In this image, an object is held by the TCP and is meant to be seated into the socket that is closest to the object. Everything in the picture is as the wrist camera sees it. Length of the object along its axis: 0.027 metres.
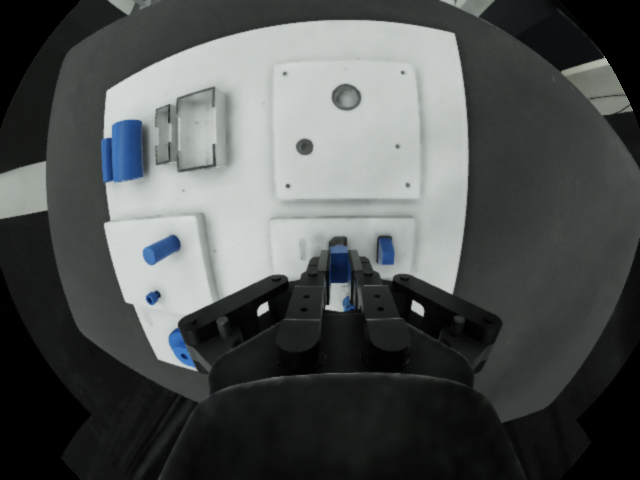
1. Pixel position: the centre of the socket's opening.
[338, 250]
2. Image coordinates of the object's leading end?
[338, 255]
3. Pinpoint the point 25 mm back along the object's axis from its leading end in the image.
[339, 267]
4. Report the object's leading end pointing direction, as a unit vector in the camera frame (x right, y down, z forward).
[0.06, -0.23, 0.97]
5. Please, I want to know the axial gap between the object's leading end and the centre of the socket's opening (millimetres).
5 mm
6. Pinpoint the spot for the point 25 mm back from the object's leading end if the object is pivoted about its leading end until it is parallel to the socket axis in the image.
[338, 269]
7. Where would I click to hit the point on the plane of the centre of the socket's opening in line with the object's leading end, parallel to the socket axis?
[338, 253]
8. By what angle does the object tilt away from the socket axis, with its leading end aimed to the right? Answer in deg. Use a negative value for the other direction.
-1
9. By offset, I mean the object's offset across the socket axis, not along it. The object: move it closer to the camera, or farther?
Closer
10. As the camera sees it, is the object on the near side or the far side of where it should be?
the far side
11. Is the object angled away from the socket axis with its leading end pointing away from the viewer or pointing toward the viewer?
away
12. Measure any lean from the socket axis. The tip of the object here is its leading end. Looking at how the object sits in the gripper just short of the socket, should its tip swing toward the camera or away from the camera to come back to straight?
Its tip should swing 3° toward the camera.
